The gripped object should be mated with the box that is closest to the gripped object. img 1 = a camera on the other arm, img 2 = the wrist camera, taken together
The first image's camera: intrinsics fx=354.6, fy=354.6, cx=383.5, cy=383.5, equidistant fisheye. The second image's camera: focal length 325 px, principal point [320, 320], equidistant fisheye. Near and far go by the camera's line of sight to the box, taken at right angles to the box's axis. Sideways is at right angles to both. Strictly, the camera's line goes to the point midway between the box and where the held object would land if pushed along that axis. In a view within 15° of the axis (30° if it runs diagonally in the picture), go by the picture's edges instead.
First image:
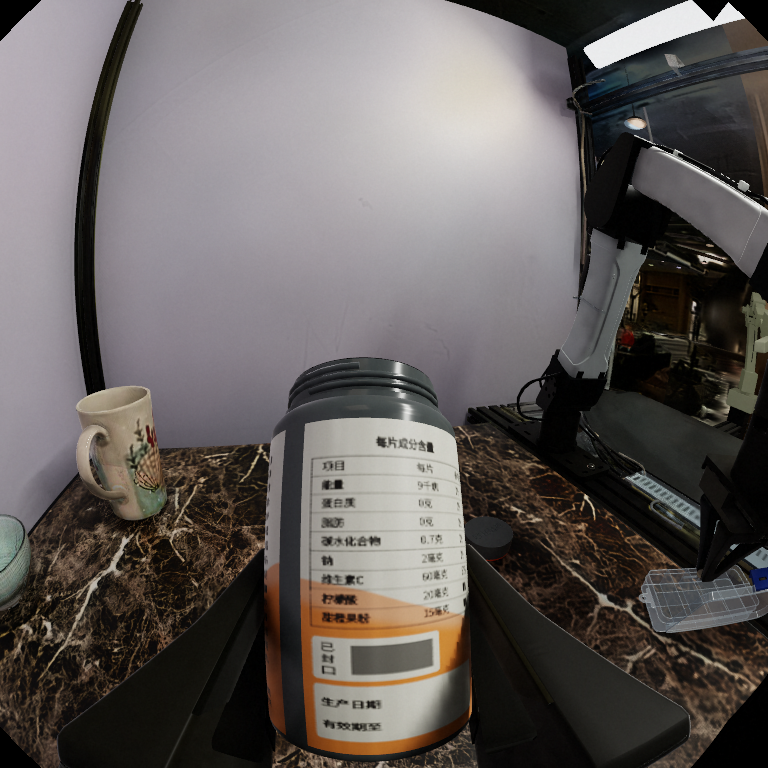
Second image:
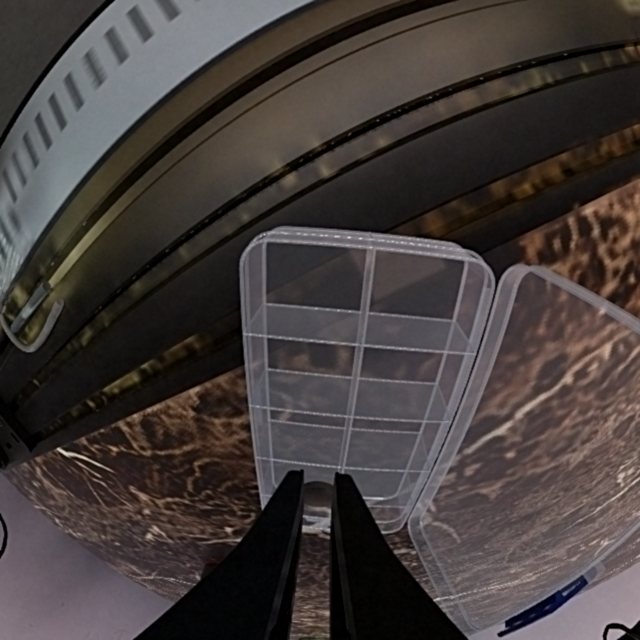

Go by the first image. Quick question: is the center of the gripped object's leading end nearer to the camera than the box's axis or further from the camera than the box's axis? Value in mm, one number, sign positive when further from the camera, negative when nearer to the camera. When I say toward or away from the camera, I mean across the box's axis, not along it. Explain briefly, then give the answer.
The first image: leading end at [701, 575], box at [701, 578]
The second image: leading end at [318, 488], box at [299, 439]
Let g be the gap along the axis, d the offset away from the first image's camera, and s the offset to the right in the first image
s ≈ -1.7 mm
In the first image it looks 1.6 mm out along the axis: 0.83 g + 0.56 d = 1.6
In the second image it looks 14.7 mm out along the axis: 0.74 g - 0.44 d - 0.51 s = 14.7
Solving: g = 10.8 mm, d = -13.2 mm
Answer: -13.2
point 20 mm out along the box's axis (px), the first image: [710, 562]
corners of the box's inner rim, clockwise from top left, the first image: [687, 568], [705, 567], [715, 587], [697, 589]
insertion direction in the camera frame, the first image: [-0.02, 0.96, 0.28]
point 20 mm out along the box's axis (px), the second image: [289, 490]
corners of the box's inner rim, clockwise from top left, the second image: [251, 406], [350, 417], [342, 467], [256, 456]
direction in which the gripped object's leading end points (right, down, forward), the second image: [0.07, -0.44, 0.89]
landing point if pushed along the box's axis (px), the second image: [321, 463]
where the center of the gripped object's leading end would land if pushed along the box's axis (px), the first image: [696, 584]
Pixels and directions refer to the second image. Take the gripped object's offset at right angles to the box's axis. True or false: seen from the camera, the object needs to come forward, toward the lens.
True
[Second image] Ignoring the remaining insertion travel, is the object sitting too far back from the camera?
Yes.
